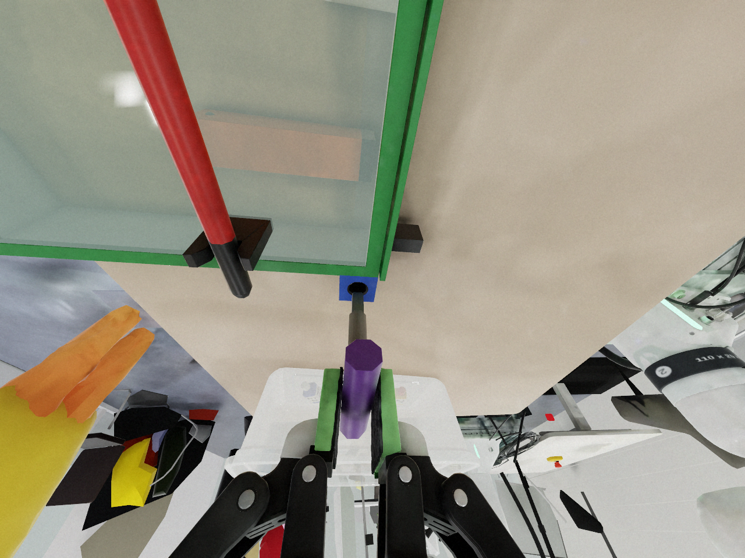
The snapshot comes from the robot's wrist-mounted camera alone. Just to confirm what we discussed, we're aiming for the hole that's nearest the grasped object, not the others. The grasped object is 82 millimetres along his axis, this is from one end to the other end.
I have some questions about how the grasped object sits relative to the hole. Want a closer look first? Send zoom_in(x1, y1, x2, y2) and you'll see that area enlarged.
zoom_in(310, 260, 410, 360)
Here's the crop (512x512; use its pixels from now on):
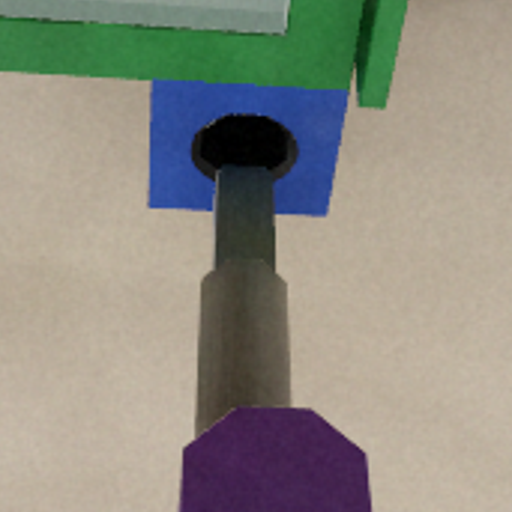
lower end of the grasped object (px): (242,180)
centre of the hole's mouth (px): (244,151)
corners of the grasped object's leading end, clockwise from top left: (219,160), (269,163), (265,199), (216,197)
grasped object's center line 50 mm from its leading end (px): (243,479)
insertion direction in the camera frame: [-0.03, -0.69, 0.72]
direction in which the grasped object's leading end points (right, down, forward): [-0.05, -0.61, 0.79]
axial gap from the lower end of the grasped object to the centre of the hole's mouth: 7.4 mm
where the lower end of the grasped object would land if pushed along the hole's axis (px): (243,144)
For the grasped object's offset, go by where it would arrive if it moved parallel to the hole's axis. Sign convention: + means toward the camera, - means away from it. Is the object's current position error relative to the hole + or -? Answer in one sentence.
The error is +.
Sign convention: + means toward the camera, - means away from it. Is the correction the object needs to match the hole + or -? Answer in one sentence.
The correction is -.
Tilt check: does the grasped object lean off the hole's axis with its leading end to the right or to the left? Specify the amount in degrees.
left, 0.7°
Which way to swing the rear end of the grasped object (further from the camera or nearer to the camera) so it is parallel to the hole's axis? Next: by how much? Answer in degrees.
further, 5.8°
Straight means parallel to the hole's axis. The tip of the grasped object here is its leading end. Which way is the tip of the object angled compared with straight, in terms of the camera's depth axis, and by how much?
Away from the camera, 5.8°
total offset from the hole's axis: 1.7 mm
